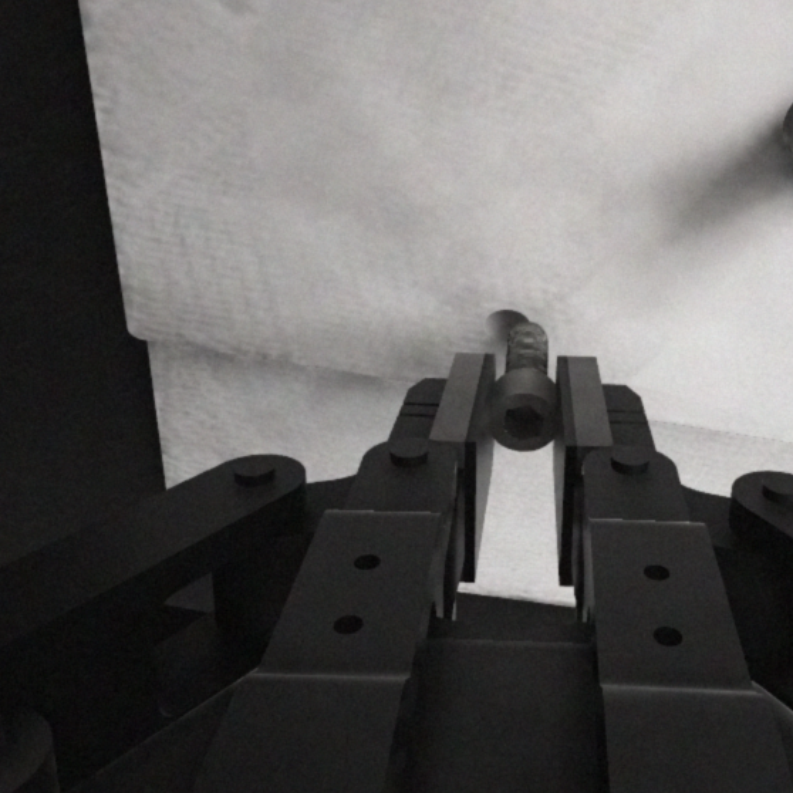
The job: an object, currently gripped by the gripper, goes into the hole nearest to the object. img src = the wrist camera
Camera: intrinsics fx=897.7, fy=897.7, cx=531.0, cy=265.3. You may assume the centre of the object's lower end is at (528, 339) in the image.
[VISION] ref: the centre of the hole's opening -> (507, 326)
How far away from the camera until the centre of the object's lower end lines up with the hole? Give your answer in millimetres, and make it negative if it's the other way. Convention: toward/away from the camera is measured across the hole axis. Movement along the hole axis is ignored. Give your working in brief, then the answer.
Leading end at (528, 339), hole at (507, 326)
Gap along the axis ≈ 2.8 mm
Pushed straight in, it lands at (528, 328)
Its miss has a component of 0.7 px away from the camera
Scale that way ≈ 3.48 px/mm
Offset = 0.7 / 3.48 = 0.2 mm
Answer: -0.2
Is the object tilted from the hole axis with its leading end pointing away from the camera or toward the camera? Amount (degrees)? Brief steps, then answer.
If it were straight, the object would be seen about 47° from end-on
It's seen about 31° from end-on
Its back end leans 47 - 31 = 16° toward the camera, so its leading end points away from the camera
Answer: Away, 16°
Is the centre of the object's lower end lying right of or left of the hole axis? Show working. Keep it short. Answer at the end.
Leading end at (528, 339), hole at (507, 326)
Gap along the axis ≈ 2.8 mm
Pushed straight in, it lands at (528, 328)
Its miss has a component of 21.6 px right
Scale that way ≈ 5.02 px/mm
Offset = 21.6 / 5.02 = 4.3 mm
Answer: Right
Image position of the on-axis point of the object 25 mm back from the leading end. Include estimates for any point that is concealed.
(524, 413)
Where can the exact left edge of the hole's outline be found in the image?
(484, 325)
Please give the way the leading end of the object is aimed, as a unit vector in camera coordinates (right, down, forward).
[0.03, -0.44, 0.90]
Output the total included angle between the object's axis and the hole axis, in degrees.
16°
